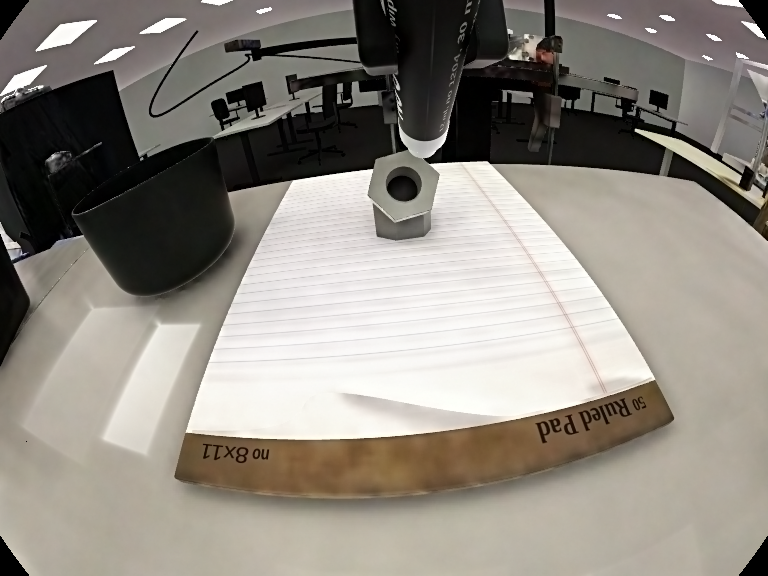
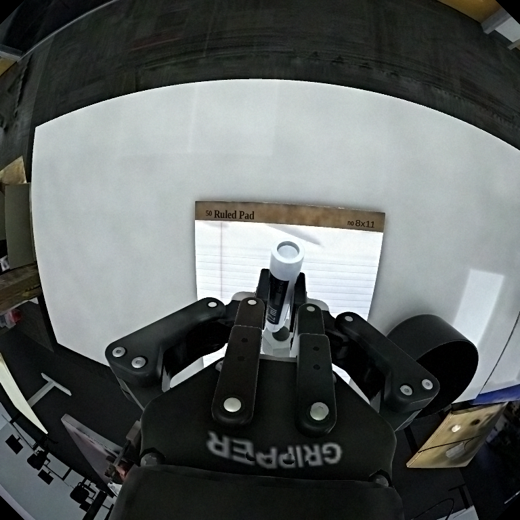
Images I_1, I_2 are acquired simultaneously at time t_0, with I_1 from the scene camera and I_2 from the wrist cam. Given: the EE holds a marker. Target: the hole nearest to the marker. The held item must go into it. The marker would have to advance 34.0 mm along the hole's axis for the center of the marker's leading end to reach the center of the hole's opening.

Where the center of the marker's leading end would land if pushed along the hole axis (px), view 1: (416, 162)
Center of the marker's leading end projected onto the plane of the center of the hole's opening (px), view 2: (272, 341)
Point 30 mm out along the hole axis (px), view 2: (282, 318)
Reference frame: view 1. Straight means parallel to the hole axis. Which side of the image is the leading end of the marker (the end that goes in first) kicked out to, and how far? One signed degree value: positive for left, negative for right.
-3.8°
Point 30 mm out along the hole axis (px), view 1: (406, 173)
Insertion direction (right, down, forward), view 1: [0.03, -0.18, 0.98]
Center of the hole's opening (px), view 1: (403, 183)
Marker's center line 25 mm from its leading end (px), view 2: (276, 314)
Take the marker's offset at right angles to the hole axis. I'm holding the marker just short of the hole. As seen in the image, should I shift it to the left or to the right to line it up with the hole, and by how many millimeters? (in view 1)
To the left, 6 mm
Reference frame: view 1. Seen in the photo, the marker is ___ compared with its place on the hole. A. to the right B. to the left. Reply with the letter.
A
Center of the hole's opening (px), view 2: (280, 333)
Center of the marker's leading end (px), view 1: (422, 144)
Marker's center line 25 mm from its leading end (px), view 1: (424, 117)
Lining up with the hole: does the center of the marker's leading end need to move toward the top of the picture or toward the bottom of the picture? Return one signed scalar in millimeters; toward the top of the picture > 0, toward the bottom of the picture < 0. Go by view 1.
-11
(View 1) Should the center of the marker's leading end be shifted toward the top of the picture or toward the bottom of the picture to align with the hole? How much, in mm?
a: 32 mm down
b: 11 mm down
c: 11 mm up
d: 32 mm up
b
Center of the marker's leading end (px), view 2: (273, 325)
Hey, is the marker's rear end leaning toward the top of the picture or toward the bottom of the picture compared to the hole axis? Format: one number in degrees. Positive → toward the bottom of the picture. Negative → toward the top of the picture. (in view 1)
-6.0
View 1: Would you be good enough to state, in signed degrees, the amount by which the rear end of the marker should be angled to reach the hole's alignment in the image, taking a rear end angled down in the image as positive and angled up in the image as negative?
+6.0°
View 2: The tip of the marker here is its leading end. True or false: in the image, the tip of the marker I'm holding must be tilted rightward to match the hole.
True
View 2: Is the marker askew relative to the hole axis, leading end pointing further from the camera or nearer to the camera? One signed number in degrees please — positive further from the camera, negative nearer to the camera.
+6.3
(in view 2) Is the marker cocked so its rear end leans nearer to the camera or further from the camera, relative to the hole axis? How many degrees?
6.3° nearer
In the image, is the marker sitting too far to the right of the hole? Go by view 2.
No
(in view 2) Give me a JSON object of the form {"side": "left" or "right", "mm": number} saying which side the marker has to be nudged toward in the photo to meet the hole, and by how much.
{"side": "right", "mm": 7}
